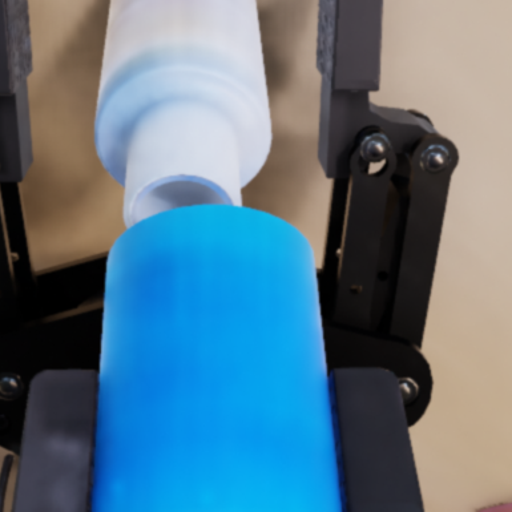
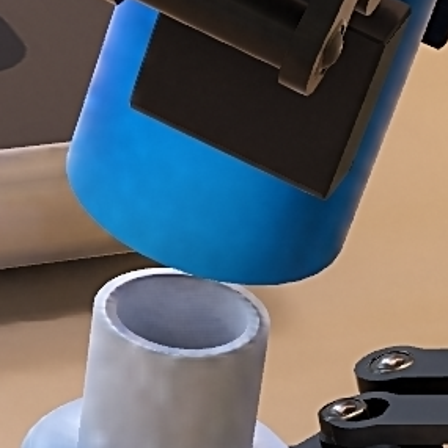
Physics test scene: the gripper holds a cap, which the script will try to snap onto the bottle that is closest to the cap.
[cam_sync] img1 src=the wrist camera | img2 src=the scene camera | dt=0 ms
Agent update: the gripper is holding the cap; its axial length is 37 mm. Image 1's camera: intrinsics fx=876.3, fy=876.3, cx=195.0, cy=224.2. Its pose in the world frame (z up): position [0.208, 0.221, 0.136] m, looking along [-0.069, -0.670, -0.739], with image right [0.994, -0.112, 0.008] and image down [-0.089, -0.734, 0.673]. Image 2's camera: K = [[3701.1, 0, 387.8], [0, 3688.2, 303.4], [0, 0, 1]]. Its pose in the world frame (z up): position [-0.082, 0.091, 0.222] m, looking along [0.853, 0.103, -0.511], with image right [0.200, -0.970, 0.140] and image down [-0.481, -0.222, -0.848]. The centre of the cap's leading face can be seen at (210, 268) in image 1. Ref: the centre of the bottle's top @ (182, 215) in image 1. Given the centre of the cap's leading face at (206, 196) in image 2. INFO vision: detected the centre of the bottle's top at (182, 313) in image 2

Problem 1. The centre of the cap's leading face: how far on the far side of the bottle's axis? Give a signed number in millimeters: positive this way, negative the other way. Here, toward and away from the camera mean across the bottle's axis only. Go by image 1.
0
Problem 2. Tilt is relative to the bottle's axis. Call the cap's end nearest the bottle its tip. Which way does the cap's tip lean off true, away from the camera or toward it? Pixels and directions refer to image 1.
Toward
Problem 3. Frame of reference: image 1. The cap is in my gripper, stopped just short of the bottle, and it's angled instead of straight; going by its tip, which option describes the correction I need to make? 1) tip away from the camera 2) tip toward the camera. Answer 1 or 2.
1
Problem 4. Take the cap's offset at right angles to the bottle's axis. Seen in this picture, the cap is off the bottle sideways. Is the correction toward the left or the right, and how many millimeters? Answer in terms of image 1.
Toward the left, 4 mm
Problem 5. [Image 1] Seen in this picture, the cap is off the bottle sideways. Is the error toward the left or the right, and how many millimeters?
Toward the right, 4 mm
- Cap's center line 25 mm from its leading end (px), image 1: (214, 460)
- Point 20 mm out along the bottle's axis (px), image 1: (182, 328)
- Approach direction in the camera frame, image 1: [-0.01, -0.67, 0.74]
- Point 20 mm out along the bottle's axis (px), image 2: (207, 120)
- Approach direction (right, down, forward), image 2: [-0.14, 0.85, 0.51]
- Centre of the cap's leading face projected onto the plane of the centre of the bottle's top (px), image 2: (193, 295)
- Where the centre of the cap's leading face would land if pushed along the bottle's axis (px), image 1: (209, 213)
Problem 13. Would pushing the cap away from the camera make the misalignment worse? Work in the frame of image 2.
Yes
